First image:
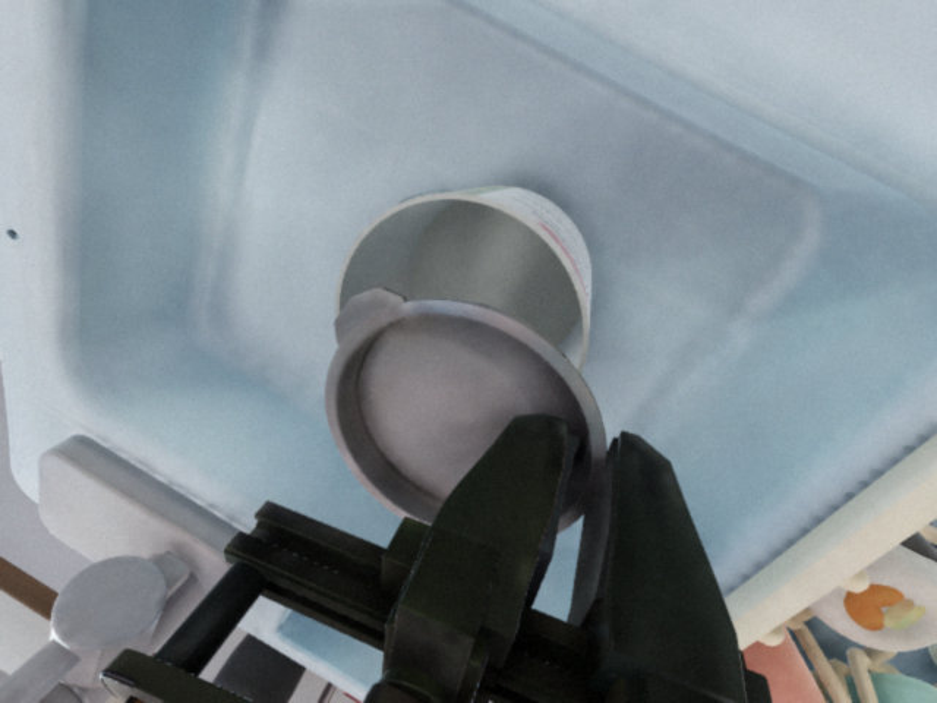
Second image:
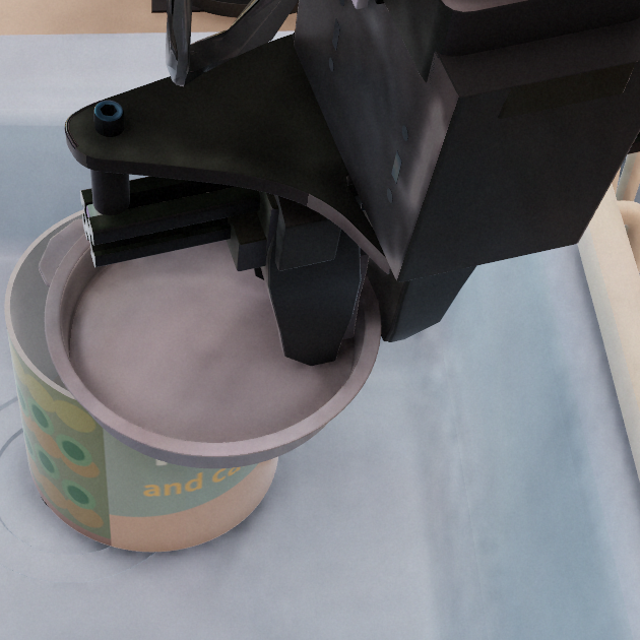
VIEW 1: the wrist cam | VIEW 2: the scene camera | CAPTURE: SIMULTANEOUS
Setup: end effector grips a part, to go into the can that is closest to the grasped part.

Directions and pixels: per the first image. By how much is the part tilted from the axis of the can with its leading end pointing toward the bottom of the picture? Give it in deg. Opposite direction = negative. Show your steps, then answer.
Leading end at (467, 414)
10 mm back along its center line: (455, 438)
If it were straight, that would be at (456, 436)
The difference has a component of 2.3 px toward the bottom of the picture
At about 3.74 px/mm, that's 2.3 / 3.74 = 0.6 mm
Its tail end leans asin(0.6 / 10) = 3° that way, so its leading end points toward the top of the picture
Answer: -3

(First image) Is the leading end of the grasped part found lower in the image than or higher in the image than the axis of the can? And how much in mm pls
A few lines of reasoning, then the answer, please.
Leading end at (467, 414), can at (453, 332)
Gap along the axis ≈ 3.6 mm
Pushed straight in, it lands at (471, 407)
Its miss has a component of 72.7 px toward the bottom of the picture
Scale that way ≈ 3.67 px/mm
Offset = 72.7 / 3.67 = 19.8 mm
Answer: Lower, 19.8 mm

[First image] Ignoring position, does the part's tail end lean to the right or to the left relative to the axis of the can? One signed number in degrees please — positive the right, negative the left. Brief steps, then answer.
Leading end at (467, 414)
10 mm back along its center line: (455, 438)
If it were straight, that would be at (456, 436)
The difference has a component of 1.2 px to the left
At about 4.27 px/mm, that's 1.2 / 4.27 = 0.3 mm
Its tail end leans asin(0.3 / 10) = 2° that way, so its leading end points to the right
Answer: -2

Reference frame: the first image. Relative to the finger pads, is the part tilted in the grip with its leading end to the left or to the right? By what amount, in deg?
Left, 1°

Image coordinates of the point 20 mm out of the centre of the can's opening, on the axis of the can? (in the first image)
(423, 366)

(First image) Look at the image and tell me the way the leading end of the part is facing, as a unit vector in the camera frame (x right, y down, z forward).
[0.29, -0.42, 0.86]

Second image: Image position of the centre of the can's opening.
(149, 297)

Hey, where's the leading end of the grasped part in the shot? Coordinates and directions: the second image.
(210, 343)

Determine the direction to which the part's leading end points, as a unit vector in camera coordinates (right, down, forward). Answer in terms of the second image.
[0.04, 0.55, 0.83]

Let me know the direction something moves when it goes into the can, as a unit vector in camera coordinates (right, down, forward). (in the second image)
[0.04, 0.61, 0.79]

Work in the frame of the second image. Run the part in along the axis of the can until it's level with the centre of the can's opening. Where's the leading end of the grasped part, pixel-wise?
(209, 354)
